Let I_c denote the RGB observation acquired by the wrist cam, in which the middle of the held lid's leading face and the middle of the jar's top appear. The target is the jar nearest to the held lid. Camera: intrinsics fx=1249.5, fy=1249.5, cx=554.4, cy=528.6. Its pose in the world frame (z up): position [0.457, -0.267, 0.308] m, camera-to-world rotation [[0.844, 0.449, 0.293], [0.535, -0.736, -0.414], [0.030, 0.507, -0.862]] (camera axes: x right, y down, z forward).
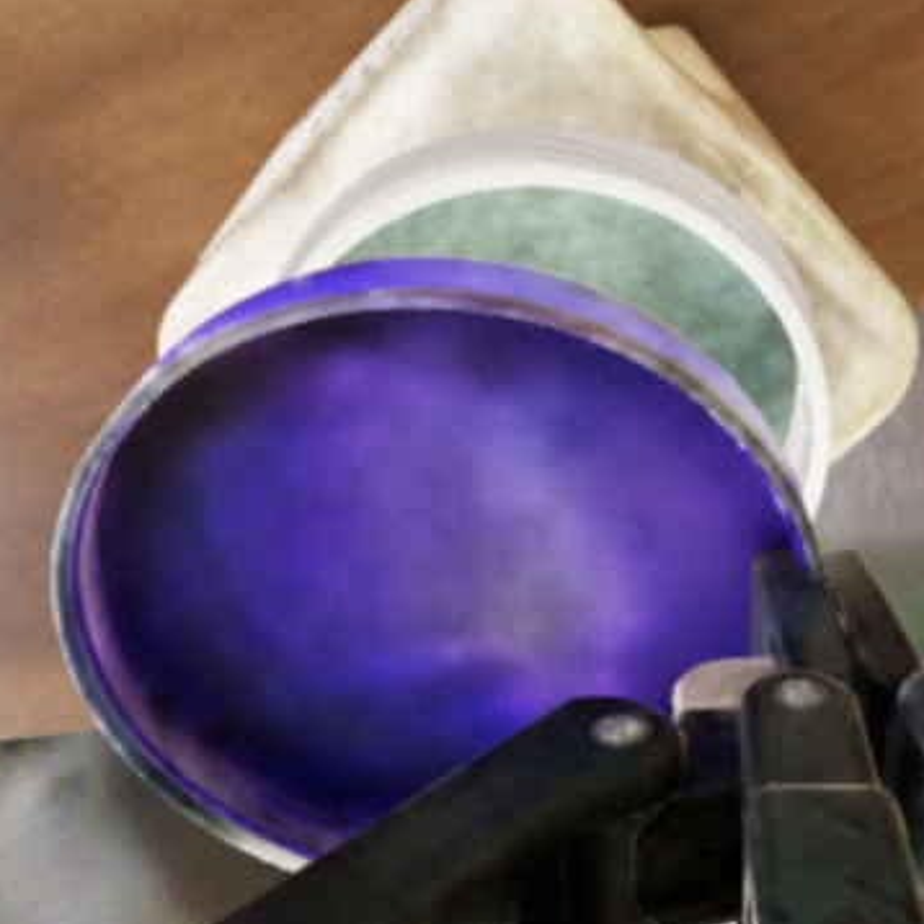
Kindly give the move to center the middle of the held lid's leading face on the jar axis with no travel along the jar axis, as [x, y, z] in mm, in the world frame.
[3.3, 18.0, 0.0]
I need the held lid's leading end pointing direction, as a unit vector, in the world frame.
[0.02, 0.11, -0.99]
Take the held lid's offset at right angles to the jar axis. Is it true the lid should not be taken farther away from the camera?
Yes
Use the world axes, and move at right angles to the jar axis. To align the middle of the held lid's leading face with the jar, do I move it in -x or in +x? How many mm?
3.3 mm +x
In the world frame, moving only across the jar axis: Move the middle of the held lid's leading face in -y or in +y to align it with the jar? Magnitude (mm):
18.0 mm +y
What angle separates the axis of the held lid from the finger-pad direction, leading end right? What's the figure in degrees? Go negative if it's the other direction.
2
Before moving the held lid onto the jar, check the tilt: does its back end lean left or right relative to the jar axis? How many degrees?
4° left
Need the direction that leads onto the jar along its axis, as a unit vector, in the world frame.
[0.00, 0.00, -1.00]
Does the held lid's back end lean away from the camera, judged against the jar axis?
yes
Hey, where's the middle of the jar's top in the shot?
(536, 466)
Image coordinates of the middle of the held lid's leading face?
(448, 591)
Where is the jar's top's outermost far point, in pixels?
(526, 702)
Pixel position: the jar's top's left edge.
(235, 457)
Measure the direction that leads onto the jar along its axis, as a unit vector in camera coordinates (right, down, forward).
[-0.03, -0.51, 0.86]
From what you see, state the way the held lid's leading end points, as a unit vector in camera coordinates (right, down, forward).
[0.05, -0.58, 0.82]
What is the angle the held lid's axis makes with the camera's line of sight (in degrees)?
39
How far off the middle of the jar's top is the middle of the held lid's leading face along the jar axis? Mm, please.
11.4 mm
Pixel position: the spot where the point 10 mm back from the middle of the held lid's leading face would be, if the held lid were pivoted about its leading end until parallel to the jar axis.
(445, 632)
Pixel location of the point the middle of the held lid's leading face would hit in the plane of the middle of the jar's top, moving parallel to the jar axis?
(452, 548)
